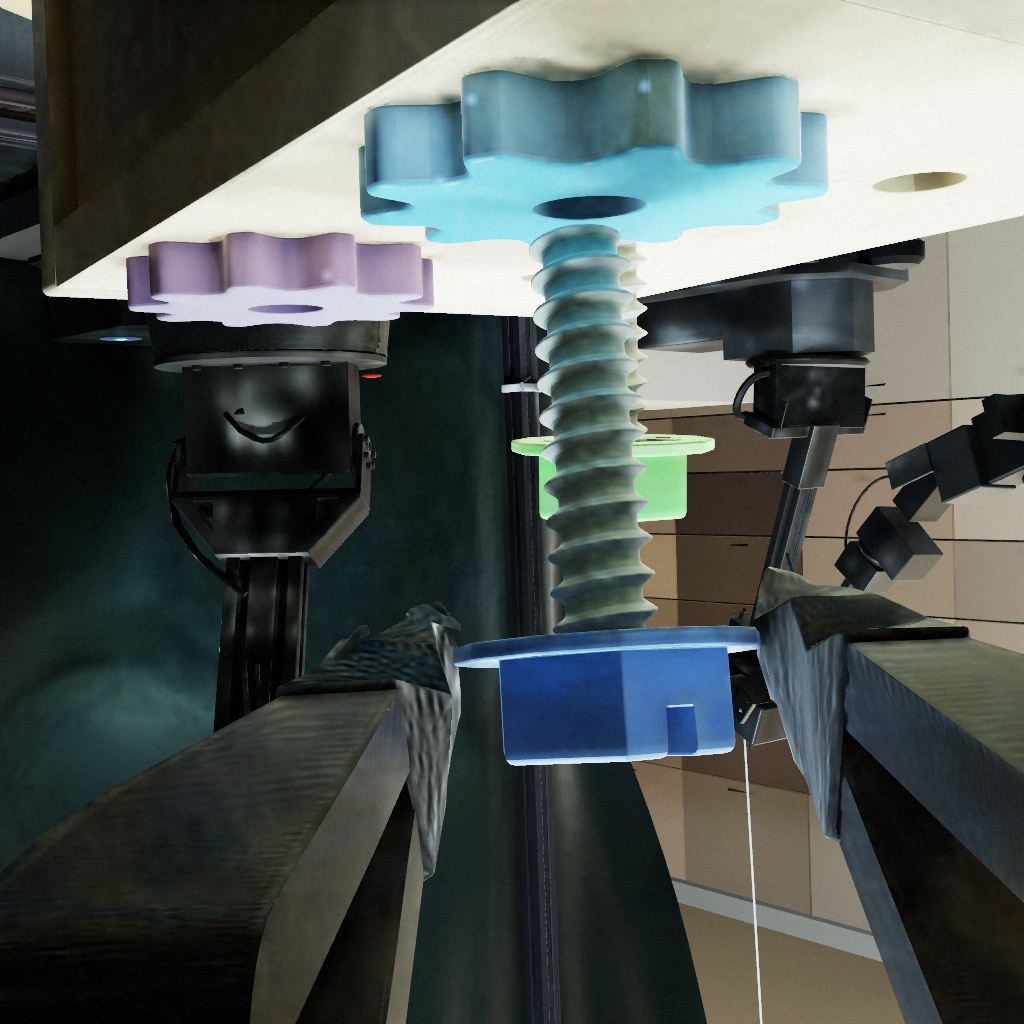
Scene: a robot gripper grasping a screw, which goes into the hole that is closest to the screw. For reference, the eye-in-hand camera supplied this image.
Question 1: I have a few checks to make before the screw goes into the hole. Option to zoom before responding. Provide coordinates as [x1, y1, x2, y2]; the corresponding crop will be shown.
[330, 50, 880, 600]
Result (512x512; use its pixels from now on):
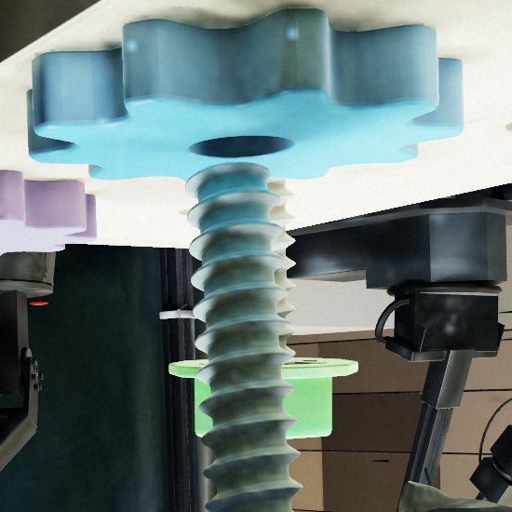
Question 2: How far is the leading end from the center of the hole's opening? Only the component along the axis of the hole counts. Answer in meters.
0.003 m
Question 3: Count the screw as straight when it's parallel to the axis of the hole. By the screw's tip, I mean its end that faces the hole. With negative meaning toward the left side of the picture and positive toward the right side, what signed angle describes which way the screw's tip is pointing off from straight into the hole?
-2°
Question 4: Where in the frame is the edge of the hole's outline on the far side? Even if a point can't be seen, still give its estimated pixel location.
(241, 158)
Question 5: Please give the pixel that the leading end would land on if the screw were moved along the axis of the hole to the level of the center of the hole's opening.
(226, 147)
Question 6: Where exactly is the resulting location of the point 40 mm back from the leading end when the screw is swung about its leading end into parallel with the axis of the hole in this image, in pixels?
(237, 492)
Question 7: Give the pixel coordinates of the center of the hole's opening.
(241, 147)
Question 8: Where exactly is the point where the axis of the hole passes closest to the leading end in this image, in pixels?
(242, 174)
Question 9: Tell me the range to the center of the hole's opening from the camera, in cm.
14.9 cm
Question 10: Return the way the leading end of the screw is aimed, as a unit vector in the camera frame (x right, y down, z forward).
[-0.06, -0.99, 0.16]
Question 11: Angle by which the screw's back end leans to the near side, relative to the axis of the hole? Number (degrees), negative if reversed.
+11
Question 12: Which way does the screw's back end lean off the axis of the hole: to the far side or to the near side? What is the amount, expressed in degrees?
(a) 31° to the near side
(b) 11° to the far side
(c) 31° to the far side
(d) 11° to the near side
d
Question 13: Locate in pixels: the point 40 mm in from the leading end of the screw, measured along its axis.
(249, 491)
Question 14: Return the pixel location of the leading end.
(227, 174)
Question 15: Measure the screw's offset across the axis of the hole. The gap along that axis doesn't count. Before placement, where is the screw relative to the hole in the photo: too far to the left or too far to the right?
It's too far to the left.
